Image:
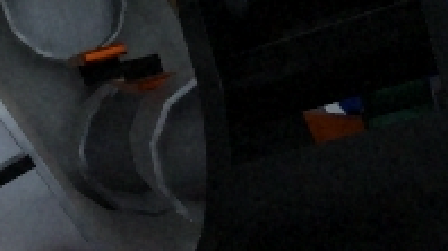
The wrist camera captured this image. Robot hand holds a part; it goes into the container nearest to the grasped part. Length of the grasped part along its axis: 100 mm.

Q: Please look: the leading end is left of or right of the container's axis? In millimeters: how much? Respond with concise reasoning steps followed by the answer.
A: Leading end at (200, 139), container at (153, 147)
Gap along the axis ≈ 56.0 mm
Pushed straight in, it lands at (165, 127)
Its miss has a component of 12.4 px right
Scale that way ≈ 2.39 px/mm
Offset = 12.4 / 2.39 = 5.2 mm
So: Right, 5.2 mm
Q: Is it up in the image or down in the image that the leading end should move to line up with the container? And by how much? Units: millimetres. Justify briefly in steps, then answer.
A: Leading end at (200, 139), container at (153, 147)
Gap along the axis ≈ 56.0 mm
Pushed straight in, it lands at (165, 127)
Its miss has a component of 20.1 px up in the image
Scale that way ≈ 2.33 px/mm
Offset = 20.1 / 2.33 = 8.6 mm
So: Down, 8.6 mm
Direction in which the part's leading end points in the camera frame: [-0.45, -0.09, 0.89]
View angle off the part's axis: 15°
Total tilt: 1°
